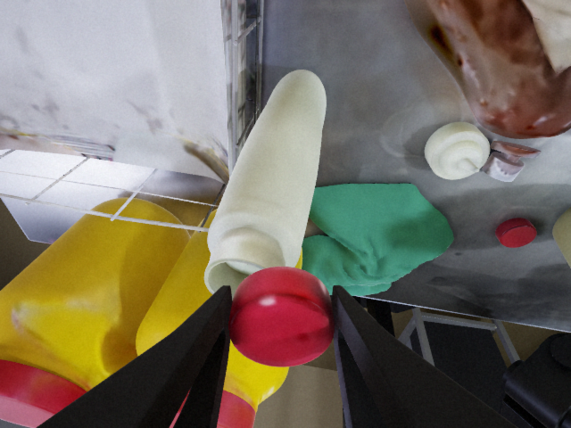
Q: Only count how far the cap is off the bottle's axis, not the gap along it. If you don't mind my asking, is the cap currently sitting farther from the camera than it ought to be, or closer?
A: closer
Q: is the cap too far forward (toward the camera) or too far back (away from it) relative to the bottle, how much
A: too far forward, 3.8 mm
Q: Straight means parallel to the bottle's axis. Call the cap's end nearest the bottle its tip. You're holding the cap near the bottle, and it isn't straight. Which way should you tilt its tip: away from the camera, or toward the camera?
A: toward
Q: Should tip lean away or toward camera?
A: toward
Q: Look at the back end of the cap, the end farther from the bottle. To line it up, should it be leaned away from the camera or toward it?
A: Away
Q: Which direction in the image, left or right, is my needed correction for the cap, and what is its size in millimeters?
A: Left, 17.9 mm
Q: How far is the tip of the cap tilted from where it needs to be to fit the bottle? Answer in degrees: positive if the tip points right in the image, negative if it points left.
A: -5°
